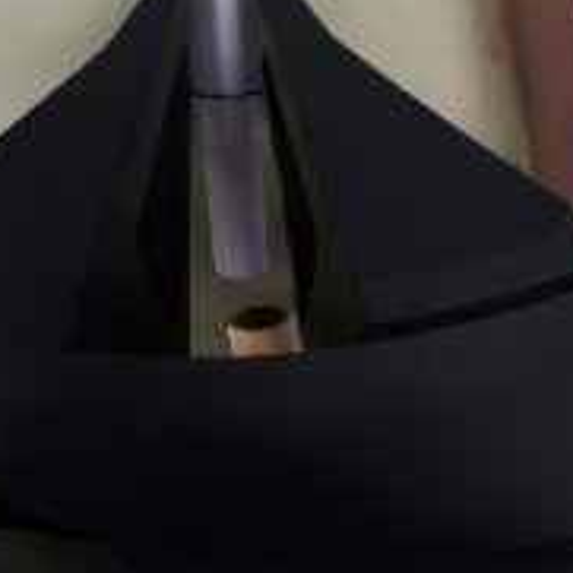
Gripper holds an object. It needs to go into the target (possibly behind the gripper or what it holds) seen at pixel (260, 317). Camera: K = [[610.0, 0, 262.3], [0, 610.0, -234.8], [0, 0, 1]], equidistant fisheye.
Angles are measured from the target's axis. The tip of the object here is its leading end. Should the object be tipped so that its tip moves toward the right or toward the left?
Its tip should move toward the right.
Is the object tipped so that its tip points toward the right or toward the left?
Its tip points toward the left.
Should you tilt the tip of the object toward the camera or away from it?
toward
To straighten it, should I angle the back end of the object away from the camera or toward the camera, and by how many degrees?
Away from the camera, 4 degrees
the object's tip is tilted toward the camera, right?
no
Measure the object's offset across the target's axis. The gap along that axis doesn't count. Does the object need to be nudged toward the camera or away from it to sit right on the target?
Away from it
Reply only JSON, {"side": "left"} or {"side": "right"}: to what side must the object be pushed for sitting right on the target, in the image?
{"side": "right"}
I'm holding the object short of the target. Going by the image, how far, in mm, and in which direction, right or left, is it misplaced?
2 mm, left
